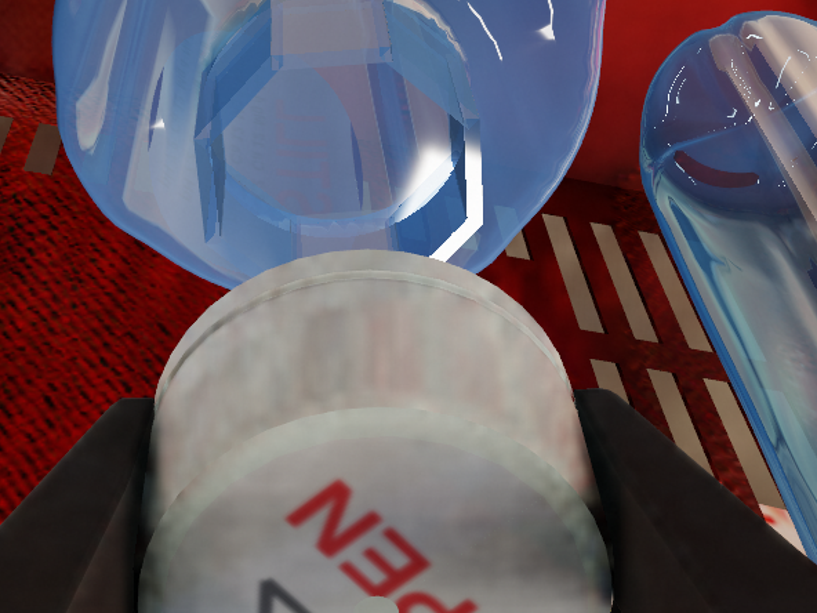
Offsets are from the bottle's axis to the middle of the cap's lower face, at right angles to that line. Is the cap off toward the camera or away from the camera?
away from the camera
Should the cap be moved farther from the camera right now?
No
